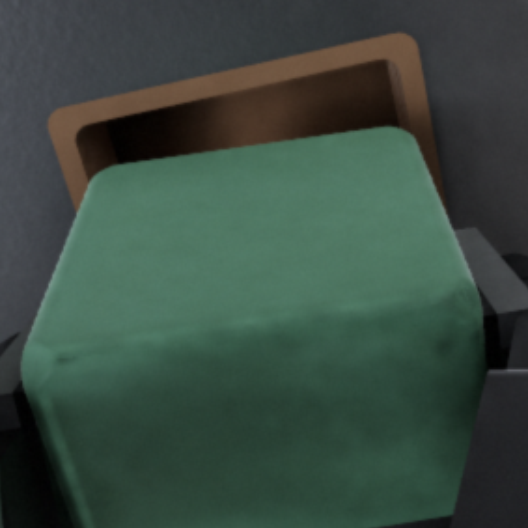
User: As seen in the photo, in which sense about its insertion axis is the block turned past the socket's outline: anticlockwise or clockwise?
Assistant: clockwise
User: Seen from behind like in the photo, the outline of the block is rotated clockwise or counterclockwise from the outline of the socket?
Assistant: clockwise
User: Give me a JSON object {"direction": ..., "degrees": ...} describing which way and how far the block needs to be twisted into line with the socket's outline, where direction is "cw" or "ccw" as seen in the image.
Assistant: {"direction": "ccw", "degrees": 5}
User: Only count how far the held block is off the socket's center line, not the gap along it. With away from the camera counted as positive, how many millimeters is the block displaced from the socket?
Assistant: 3 mm
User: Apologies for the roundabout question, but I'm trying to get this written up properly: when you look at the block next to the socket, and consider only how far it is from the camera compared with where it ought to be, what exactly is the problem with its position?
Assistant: It's too far from the camera
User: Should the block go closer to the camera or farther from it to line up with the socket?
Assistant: Closer
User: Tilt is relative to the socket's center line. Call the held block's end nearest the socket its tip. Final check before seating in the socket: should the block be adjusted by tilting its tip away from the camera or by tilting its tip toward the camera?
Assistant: It should be adjusted by tilting its tip 7° away from the camera.
